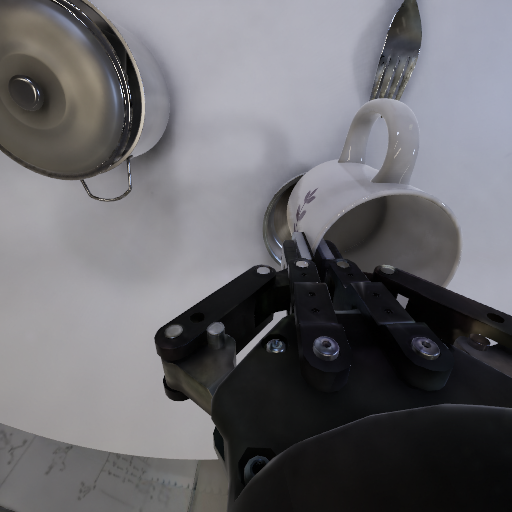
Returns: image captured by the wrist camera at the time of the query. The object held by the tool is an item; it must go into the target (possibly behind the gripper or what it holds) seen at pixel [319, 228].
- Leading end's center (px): (335, 210)
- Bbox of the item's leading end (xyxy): [286, 159, 385, 254]
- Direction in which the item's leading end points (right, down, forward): [-0.01, -0.45, 0.89]
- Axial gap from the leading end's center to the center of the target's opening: 0 mm
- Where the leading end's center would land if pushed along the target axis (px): (335, 210)
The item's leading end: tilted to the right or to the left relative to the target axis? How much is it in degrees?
0 degrees
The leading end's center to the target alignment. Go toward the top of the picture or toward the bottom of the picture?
Down
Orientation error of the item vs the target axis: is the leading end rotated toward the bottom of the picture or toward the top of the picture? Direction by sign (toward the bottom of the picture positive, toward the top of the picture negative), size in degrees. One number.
1
